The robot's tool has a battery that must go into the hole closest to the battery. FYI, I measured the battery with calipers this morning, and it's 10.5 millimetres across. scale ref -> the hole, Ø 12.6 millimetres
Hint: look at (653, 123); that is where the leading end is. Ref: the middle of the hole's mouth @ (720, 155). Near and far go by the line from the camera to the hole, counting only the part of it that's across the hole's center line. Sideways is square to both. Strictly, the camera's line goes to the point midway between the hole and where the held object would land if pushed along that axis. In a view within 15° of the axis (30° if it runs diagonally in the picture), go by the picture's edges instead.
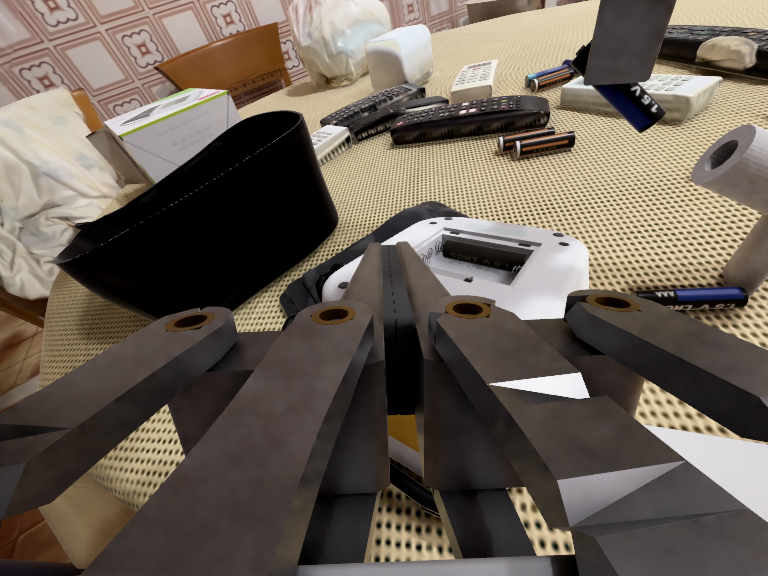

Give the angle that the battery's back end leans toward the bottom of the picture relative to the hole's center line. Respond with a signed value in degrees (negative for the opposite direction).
-17

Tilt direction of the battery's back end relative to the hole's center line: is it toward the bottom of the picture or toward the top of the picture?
up

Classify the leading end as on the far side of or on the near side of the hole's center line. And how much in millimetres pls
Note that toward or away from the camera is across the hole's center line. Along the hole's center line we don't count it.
2.1 mm to the far side
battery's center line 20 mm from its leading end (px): (620, 90)
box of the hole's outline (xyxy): [704, 139, 738, 170]
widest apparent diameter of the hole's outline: 43 px
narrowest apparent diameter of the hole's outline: 15 px
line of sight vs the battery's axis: 77 degrees
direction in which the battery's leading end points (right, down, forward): [0.73, 0.68, 0.04]
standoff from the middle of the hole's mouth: 29.5 mm
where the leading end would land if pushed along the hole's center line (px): (720, 151)
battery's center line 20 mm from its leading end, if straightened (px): (608, 104)
